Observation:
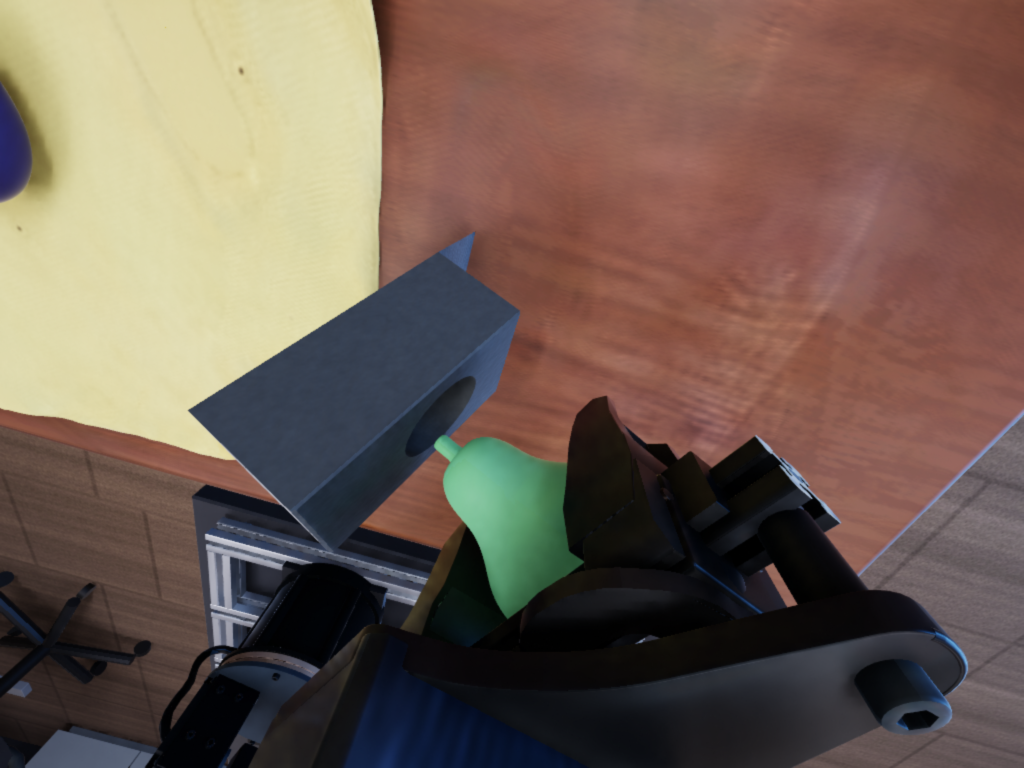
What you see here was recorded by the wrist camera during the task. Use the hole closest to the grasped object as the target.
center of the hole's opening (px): (442, 416)
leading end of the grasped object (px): (438, 439)
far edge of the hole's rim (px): (451, 425)
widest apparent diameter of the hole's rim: 103 px
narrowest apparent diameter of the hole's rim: 28 px
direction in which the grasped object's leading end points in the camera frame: [-0.78, -0.60, 0.19]
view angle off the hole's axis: 73.9 degrees
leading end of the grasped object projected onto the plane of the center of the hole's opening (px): (426, 430)
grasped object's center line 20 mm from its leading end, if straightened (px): (498, 490)
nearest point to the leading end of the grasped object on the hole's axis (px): (453, 426)

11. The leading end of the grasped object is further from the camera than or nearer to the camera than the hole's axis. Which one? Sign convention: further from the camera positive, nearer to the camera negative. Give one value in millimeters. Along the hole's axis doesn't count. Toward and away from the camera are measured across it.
-3.2

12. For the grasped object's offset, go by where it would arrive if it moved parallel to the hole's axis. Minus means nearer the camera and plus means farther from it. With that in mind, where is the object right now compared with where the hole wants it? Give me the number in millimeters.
-3.2 mm

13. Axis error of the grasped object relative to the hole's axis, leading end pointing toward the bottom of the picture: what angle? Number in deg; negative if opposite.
0.2
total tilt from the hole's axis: 0.6 degrees
